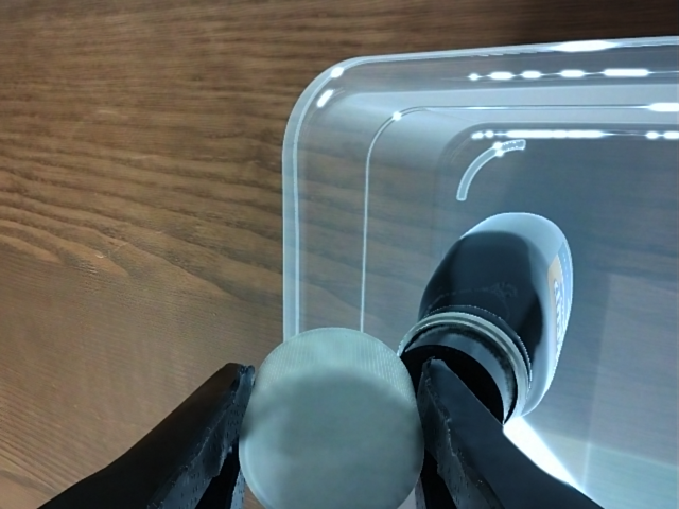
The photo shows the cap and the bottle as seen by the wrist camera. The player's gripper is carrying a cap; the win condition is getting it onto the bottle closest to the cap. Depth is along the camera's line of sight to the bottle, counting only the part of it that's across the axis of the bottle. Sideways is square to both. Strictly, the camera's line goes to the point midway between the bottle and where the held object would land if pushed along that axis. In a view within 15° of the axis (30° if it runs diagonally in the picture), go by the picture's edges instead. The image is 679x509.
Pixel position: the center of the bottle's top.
(440, 403)

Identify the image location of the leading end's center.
(333, 403)

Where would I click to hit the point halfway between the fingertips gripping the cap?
(333, 387)

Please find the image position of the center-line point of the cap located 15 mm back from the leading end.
(331, 453)

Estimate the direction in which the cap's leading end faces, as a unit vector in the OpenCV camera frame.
[0.00, -0.23, 0.97]

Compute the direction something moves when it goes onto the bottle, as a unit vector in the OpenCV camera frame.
[0.46, -0.20, 0.86]

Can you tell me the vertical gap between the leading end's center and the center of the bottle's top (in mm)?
18 mm

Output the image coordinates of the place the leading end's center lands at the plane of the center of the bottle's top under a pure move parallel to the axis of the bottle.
(373, 365)

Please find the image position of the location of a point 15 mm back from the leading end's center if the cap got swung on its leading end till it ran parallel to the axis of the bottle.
(287, 446)

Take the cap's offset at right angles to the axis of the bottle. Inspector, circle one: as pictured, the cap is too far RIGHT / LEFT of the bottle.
Left

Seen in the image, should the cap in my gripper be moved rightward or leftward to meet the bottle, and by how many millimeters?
Rightward, 15 mm

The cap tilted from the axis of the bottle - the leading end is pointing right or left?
left

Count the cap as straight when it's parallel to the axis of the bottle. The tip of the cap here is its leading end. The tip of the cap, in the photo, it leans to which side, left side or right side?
left
